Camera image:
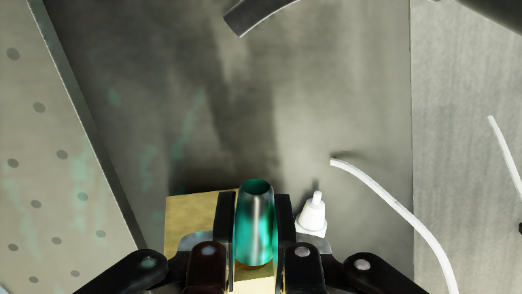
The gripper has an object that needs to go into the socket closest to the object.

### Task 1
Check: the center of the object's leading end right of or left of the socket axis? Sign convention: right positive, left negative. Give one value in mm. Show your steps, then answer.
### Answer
Leading end at [253, 250], socket at [249, 254]
Gap along the axis ≈ 1.9 mm
Pushed straight in, it lands at [253, 253]
Its miss has a component of 4.1 px right
Scale that way ≈ 2.3 px/mm
Offset = 4.1 / 2.3 = 1.8 mm
=> 1.8

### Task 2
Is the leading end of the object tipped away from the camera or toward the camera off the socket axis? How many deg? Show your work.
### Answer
If it were straight, the object would be seen about 47° from end-on
It's seen about 46° from end-on
Its tail end leans 47 - 46 = 1° toward the camera, so its leading end points away from the camera
=> 1° away

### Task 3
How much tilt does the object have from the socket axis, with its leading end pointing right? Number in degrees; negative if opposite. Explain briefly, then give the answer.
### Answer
Leading end at [253, 250]
30 mm back along its center line: [253, 194]
If it were straight, that would be at [251, 194]
The difference has a component of 2.6 px right
At about 2.51 px/mm, that's 2.6 / 2.51 = 1.0 mm
Its tail end leans asin(1.0 / 30) = 2° that way, so its leading end points left
=> -2
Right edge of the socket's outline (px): [272, 252]
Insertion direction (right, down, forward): [0.02, 0.87, 0.50]
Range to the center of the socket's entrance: 19.4 cm
